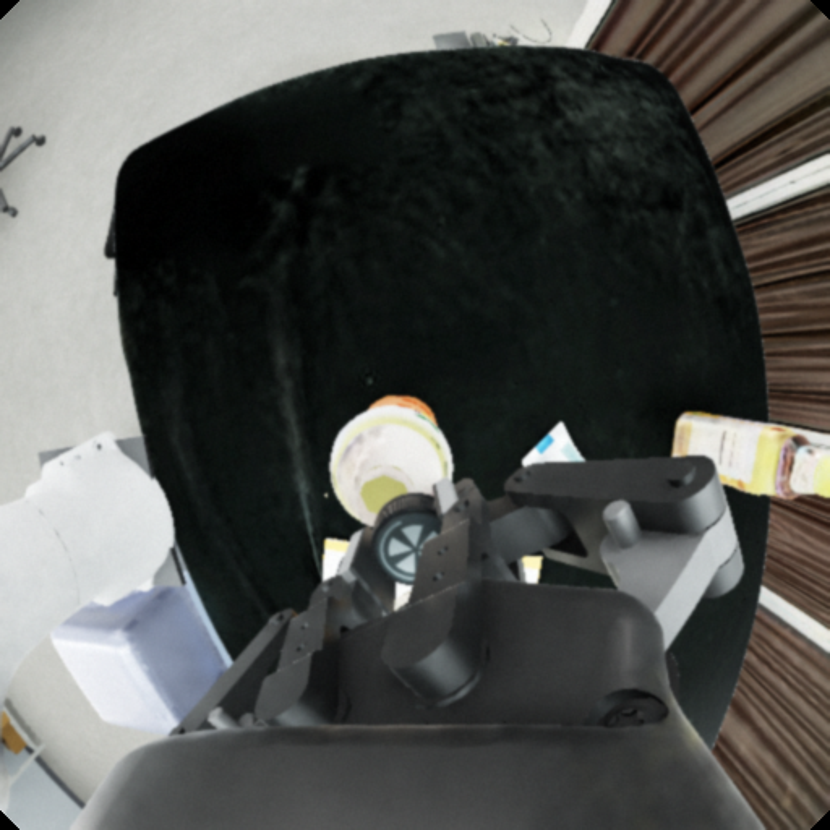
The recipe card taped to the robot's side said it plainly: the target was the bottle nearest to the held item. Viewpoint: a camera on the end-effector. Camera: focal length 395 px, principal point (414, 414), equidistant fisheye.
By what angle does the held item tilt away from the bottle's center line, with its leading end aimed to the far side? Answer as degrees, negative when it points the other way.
-2
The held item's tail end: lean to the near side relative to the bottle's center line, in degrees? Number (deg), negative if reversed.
-2
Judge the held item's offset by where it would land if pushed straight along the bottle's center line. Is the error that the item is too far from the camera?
Yes
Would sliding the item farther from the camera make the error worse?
Yes
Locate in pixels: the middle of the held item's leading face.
(414, 530)
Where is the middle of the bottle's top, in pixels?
(384, 502)
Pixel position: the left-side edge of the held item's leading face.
(373, 528)
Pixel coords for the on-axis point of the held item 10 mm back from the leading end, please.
(415, 542)
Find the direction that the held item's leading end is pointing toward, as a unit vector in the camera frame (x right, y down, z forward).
[-0.03, -0.13, 0.99]
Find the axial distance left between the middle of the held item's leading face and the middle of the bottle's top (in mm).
11.1
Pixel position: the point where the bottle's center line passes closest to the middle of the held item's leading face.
(382, 511)
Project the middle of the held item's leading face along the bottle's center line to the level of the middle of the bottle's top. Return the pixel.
(414, 520)
